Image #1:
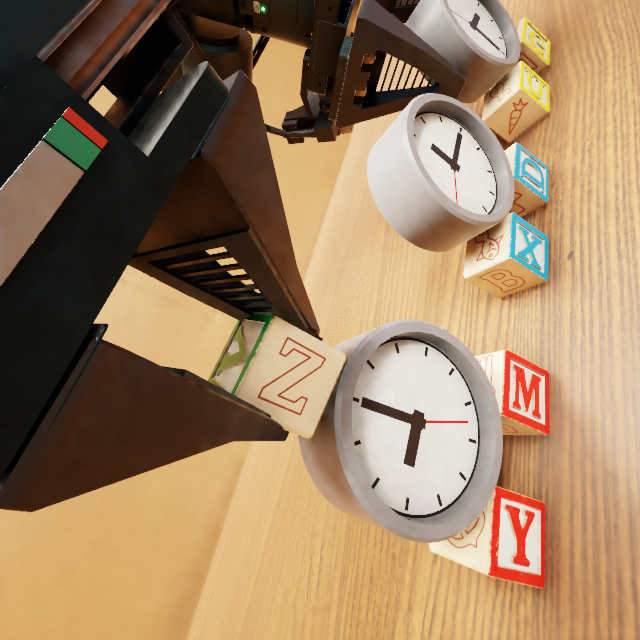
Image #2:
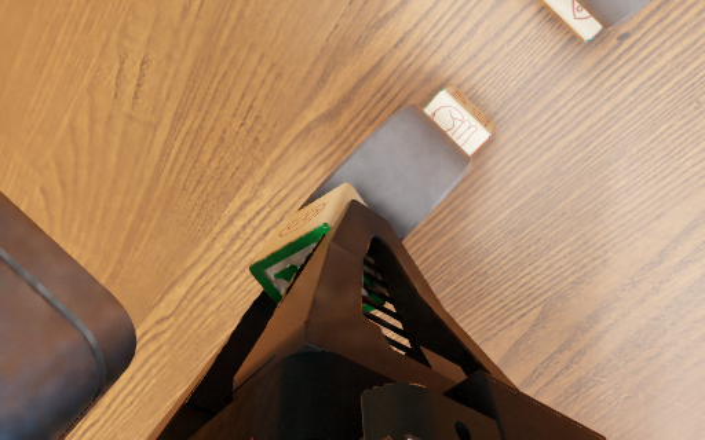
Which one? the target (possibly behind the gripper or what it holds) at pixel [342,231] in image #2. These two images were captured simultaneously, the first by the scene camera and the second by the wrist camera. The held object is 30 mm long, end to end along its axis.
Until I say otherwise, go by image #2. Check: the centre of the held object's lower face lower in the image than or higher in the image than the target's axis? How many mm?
Lower, 1 mm
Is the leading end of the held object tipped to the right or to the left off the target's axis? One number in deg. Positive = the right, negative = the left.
-8
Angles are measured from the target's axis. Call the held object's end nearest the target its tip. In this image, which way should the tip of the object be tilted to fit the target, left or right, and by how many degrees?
Right, 8 degrees
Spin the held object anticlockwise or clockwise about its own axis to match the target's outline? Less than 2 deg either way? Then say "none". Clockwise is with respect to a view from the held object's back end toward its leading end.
Anticlockwise
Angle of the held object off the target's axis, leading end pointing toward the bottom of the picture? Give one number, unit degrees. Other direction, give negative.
-6
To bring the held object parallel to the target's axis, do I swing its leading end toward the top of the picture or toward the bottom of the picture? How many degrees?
Down, 6 deg
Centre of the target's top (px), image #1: (318, 390)
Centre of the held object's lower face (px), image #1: (309, 387)
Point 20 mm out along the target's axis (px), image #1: (267, 370)
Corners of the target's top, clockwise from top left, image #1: (306, 373), (345, 360), (333, 411), (294, 415)
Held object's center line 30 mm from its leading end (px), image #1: (235, 353)
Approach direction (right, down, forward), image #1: [0.86, 0.39, 0.32]
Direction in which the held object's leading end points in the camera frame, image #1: [0.76, 0.45, 0.47]
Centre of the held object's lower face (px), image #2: (339, 236)
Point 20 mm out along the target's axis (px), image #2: (319, 253)
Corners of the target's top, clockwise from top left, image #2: (324, 180), (393, 248), (360, 279), (294, 214)
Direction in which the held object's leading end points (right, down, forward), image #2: [0.19, -0.44, 0.88]
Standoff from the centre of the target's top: 4 mm
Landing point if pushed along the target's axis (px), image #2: (343, 232)
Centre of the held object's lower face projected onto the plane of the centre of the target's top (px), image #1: (318, 390)
